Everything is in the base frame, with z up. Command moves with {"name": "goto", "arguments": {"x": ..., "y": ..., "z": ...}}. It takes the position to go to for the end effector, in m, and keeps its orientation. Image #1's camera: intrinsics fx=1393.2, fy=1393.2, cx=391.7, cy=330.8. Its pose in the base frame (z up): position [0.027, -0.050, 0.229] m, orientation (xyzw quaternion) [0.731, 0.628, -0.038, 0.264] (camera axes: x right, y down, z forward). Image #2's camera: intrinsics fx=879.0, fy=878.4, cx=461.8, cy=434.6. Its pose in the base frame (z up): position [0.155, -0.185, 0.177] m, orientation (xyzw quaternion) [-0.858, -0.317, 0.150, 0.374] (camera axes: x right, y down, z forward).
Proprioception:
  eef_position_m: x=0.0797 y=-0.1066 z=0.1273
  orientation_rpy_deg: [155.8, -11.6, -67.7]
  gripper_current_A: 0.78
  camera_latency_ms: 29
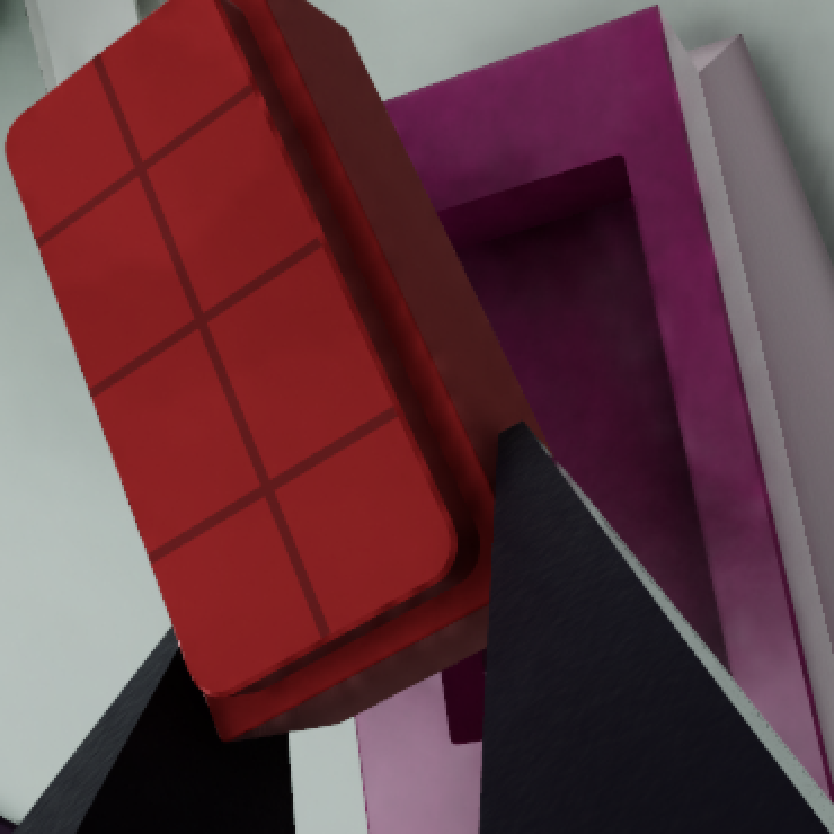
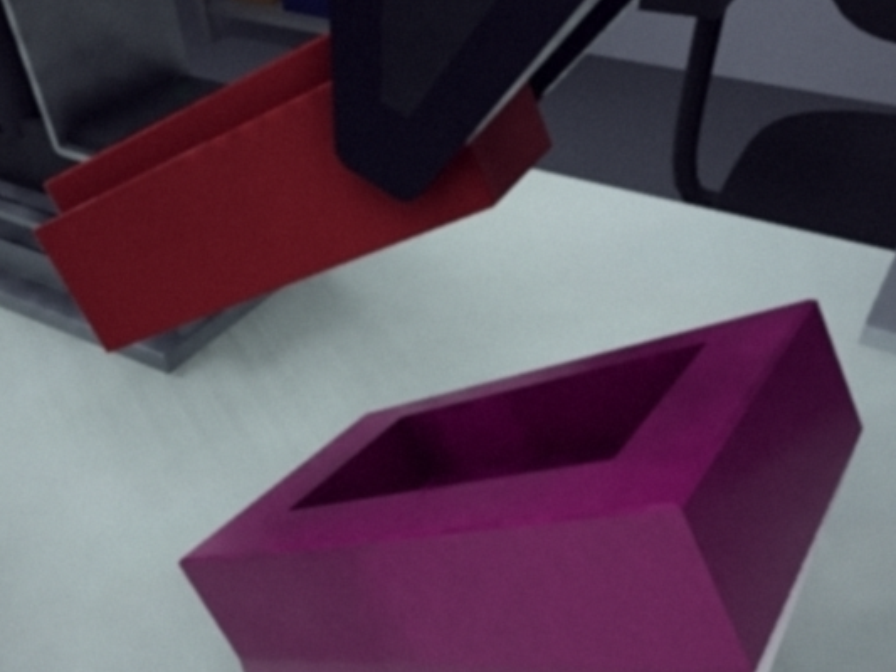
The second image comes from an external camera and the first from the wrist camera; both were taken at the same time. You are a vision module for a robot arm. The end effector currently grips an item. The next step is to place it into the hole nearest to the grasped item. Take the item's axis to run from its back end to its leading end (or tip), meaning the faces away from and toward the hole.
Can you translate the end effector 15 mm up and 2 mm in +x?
{"name": "goto", "arguments": {"x": 0.0817, "y": -0.1066, "z": 0.1423}}
